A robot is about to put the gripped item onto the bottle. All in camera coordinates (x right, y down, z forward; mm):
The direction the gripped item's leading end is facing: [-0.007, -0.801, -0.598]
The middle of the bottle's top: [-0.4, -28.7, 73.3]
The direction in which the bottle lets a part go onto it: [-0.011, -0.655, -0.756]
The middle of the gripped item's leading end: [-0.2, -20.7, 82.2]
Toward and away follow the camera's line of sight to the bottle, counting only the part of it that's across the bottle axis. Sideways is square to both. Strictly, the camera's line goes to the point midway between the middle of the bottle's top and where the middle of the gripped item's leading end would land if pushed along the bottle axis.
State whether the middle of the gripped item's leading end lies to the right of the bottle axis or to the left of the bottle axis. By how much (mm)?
0 mm
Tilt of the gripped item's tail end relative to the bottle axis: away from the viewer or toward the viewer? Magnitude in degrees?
12.3° toward
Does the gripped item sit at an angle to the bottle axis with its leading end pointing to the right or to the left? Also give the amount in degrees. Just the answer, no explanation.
0.3° right
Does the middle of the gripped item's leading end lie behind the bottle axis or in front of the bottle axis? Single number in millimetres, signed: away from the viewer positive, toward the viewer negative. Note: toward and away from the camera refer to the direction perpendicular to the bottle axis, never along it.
0
